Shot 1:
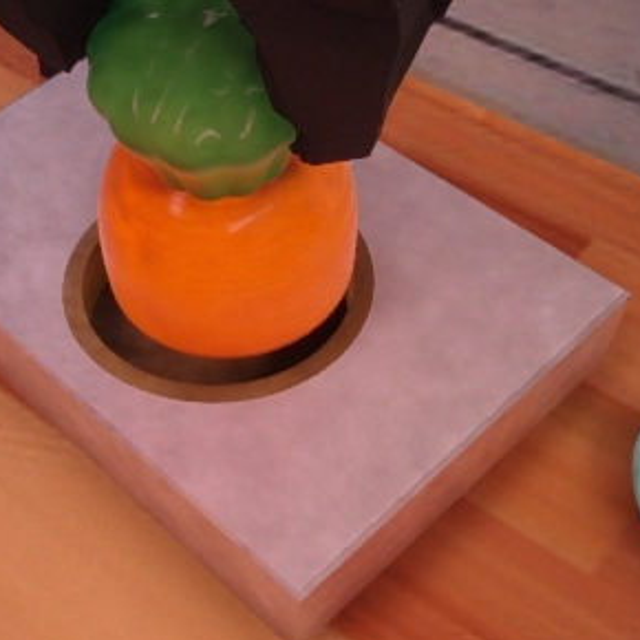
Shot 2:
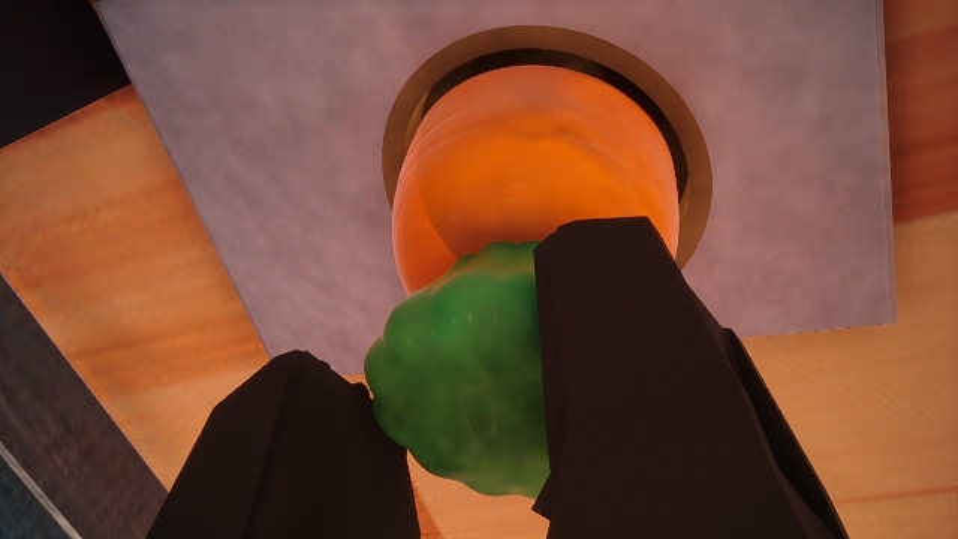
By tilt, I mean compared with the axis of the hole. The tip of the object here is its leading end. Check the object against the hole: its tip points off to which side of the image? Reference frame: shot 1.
Right
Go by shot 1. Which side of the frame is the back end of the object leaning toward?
Left
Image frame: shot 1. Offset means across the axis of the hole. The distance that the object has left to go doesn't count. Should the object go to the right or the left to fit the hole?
It should go to the left.
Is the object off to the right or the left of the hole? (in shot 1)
It's off to the right.
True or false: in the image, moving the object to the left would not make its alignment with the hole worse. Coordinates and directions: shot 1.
True
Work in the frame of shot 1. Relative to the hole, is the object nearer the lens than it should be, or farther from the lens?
Farther
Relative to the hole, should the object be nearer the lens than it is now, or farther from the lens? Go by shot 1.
Nearer
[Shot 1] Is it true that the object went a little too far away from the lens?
Yes
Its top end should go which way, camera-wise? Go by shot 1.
Away from the camera.
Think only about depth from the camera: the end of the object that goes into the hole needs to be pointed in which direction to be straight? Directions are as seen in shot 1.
Toward the camera
